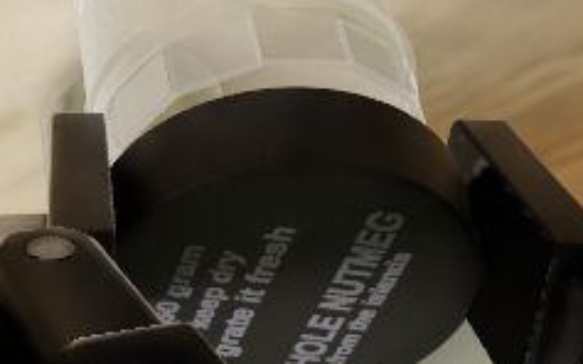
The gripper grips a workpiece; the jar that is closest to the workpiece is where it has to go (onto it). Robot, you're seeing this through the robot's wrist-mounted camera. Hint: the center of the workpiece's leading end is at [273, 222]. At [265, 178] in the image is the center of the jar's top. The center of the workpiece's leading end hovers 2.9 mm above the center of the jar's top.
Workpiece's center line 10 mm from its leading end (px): [281, 279]
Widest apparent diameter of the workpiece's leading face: 375 px
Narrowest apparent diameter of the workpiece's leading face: 243 px
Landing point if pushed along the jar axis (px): [269, 206]
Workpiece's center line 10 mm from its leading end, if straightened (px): [289, 280]
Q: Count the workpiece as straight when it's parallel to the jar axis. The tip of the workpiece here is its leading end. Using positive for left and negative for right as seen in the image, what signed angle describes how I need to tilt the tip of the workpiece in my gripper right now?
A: 5.6°
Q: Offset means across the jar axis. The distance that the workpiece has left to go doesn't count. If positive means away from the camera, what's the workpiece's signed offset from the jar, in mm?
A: +6.2 mm
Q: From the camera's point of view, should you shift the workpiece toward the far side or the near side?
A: The near side
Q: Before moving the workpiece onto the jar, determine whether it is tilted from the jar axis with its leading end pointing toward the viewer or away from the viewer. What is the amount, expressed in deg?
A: Away, 3.9°
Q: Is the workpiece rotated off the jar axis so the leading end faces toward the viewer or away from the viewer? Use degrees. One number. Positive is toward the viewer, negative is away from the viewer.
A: -3.9
